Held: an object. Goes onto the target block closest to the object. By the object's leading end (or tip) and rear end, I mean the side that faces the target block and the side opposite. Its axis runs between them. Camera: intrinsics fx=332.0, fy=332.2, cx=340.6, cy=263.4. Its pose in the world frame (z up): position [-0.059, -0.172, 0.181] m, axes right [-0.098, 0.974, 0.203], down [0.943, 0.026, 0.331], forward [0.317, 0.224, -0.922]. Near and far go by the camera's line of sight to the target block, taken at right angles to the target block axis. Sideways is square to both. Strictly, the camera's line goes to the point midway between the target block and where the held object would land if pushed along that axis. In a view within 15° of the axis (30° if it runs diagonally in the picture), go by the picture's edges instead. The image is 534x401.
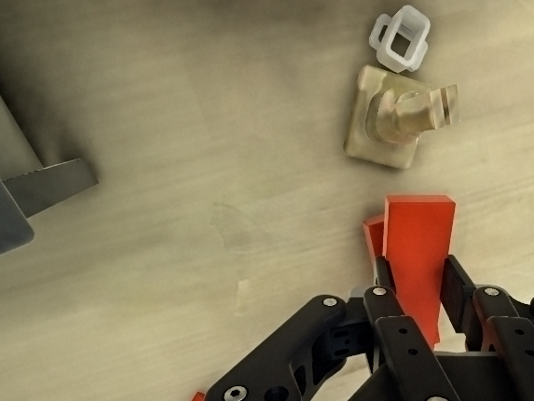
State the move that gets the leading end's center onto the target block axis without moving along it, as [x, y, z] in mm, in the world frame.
[13.1, 7.2, 0.0]

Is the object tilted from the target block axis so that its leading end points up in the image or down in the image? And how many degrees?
Up, 12.9 degrees

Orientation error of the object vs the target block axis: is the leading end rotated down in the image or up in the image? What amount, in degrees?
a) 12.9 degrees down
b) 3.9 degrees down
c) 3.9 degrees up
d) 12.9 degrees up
d

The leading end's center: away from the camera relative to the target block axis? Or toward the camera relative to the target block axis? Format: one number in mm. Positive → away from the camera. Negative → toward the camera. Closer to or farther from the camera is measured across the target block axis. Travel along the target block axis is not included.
-14.0

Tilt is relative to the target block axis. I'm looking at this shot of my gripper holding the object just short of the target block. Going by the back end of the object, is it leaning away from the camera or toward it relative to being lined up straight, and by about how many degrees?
Toward the camera, 3.7°

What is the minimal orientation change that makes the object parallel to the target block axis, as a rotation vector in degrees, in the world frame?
[-11, -8, 0]

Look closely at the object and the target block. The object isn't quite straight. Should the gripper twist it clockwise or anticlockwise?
anticlockwise

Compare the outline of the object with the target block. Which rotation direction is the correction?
Counterclockwise

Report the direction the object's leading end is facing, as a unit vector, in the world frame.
[-0.13, 0.19, -0.97]

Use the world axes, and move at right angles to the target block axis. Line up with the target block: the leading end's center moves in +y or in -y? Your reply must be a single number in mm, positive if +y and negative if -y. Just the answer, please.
7.2

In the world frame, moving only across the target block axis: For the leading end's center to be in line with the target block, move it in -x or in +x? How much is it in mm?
+x, 13.1 mm
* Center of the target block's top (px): [408, 289]
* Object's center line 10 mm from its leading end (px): [412, 285]
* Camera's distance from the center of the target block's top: 19.9 cm
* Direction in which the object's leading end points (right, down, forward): [0.00, -0.44, 0.90]
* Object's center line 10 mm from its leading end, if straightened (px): [416, 283]
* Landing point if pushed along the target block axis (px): [400, 268]
